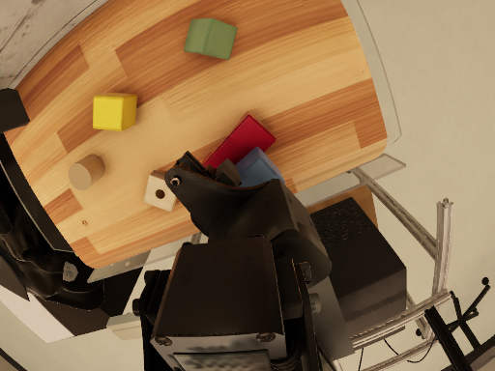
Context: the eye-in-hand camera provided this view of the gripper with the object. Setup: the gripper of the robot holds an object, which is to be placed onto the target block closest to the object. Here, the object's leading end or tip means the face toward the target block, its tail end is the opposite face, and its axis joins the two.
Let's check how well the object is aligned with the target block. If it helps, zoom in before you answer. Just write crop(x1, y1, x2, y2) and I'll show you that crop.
crop(140, 60, 370, 290)
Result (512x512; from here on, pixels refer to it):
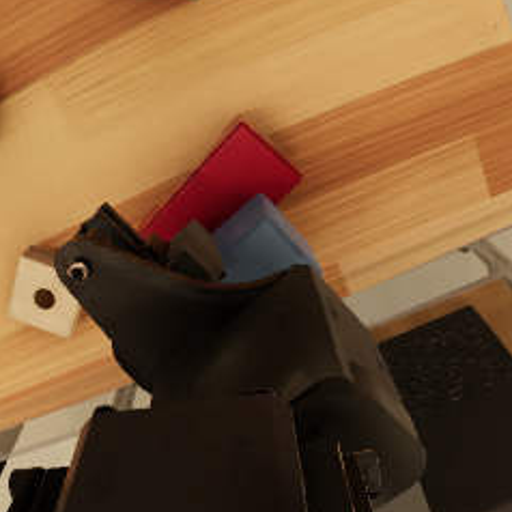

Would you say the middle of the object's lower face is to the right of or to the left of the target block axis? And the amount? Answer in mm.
4.5 mm right

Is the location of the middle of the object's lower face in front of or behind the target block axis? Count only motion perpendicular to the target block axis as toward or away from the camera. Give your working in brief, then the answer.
Leading end at (223, 272), target block at (214, 212)
Gap along the axis ≈ 2.4 mm
Pushed straight on, it lands at (223, 269)
Its miss has a component of 56.5 px away from the viewer
Scale that way ≈ 2.66 px/mm
Offset = 56.5 / 2.66 = 21.2 mm
Answer: behind

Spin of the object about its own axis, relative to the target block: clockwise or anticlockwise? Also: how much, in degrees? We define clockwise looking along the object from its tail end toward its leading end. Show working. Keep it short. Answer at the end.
Across its leading end, its midline runs from (164, 322) to (286, 218)
Matched to the target block, that would run from (170, 327) to (280, 212)
So it's rolled about 6° clockwise
Answer: 6° clockwise

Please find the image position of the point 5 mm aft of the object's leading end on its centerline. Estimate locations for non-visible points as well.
(223, 277)

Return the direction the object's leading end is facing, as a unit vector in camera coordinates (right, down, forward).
[-0.04, -0.40, 0.92]

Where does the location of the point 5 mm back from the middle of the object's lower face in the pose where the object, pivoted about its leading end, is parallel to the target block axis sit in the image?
(222, 277)

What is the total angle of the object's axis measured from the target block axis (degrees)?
2
